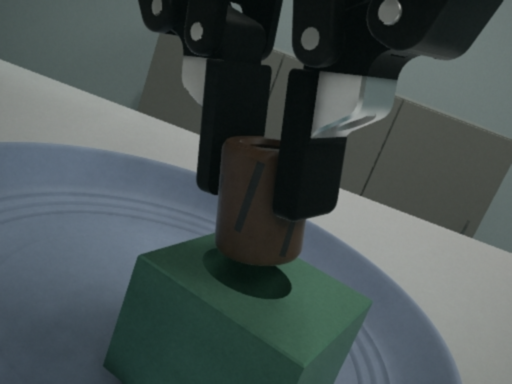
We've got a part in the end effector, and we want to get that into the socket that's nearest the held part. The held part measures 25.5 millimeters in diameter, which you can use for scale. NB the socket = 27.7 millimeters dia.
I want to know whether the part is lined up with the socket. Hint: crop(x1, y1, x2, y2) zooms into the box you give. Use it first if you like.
crop(120, 40, 410, 330)
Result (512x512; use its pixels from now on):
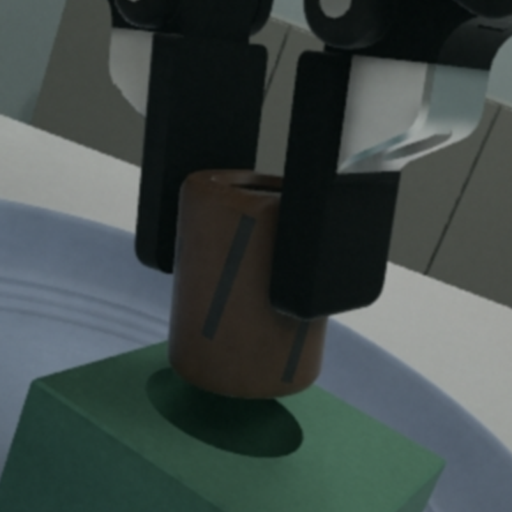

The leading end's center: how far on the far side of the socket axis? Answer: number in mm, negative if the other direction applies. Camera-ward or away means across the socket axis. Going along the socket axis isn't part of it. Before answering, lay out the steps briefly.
Leading end at x=243, y=370, socket at x=225, y=409
Gap along the axis ≈ 7.0 mm
Pushed straight in, it lands at x=229, y=406
Its miss has a component of 3.9 px away from the camera
Scale that way ≈ 2.55 px/mm
Offset = 3.9 / 2.55 = 1.5 mm
So: 1.5

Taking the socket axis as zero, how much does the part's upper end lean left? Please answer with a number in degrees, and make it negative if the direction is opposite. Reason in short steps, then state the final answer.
Leading end at x=243, y=370
30 mm back along its center line: x=261, y=192
If it were straight, that would be at x=308, y=204
The difference has a component of 47.8 px left
At about 6.38 px/mm, that's 47.8 / 6.38 = 7.5 mm
Its upper end leans asin(7.5 / 30) = 14° that way, so its leading end points right
So: 14

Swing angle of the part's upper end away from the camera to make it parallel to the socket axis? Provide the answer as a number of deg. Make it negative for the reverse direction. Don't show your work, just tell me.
-1
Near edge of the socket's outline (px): x=210, y=445
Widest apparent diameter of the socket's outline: 167 px
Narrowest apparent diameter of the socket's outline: 72 px
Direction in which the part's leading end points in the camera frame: [-0.10, 0.96, 0.25]
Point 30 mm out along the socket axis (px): x=289, y=246
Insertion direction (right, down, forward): [-0.34, 0.90, 0.28]
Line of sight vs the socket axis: 65 deg
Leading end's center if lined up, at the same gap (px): x=239, y=373
